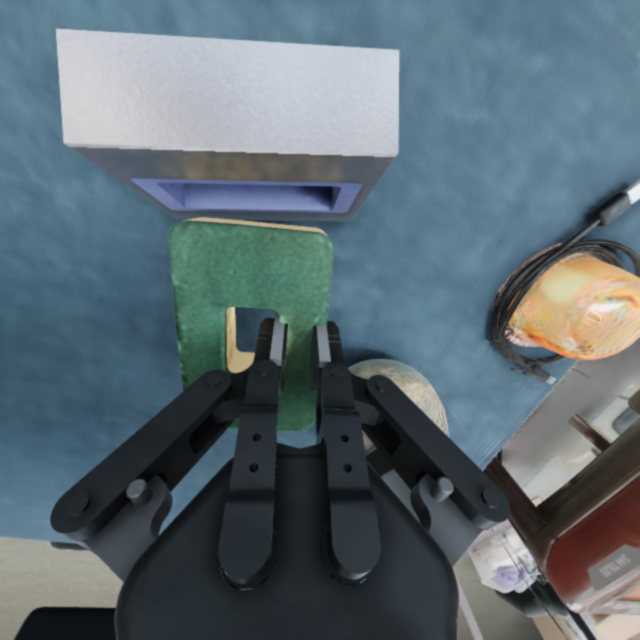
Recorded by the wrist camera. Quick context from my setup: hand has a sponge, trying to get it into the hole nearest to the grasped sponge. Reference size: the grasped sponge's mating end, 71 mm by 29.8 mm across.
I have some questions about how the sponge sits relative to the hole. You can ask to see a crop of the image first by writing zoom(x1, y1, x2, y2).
zoom(60, 140, 420, 500)
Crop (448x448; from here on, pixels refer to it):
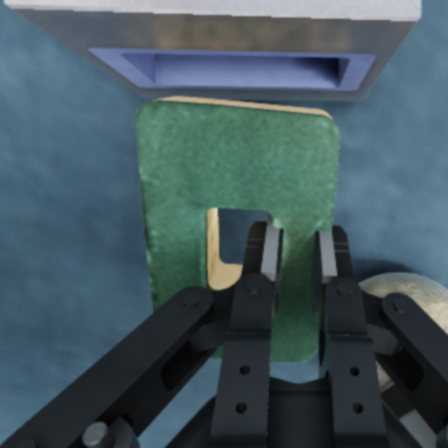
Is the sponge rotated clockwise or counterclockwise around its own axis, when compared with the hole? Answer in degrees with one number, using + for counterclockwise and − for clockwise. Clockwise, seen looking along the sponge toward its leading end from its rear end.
-1
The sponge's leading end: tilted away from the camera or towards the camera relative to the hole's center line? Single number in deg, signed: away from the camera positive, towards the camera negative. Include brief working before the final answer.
If it were straight, the sponge would be seen about 76° from end-on
It's seen about 94° from end-on
Its rear end leans 94 - 76 = 18° away from the camera, so its leading end points towards the camera
So: -18
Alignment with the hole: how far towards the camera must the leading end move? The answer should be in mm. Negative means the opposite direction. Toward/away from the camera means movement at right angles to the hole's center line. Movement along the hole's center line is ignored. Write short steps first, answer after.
Leading end at [246, 104], hole at [244, 72]
Gap along the axis ≈ 10.4 mm
Pushed straight in, it lands at [245, 76]
Its miss has a component of 3.1 px away from the camera
Scale that way ≈ 0.92 px/mm
Offset = 3.1 / 0.92 = 3.4 mm
So: 3.4
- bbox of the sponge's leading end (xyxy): [140, 94, 335, 116]
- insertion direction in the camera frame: [-0.01, -1.00, -0.07]
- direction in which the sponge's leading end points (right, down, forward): [0.10, -0.93, -0.37]
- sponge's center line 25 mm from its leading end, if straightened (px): [247, 171]
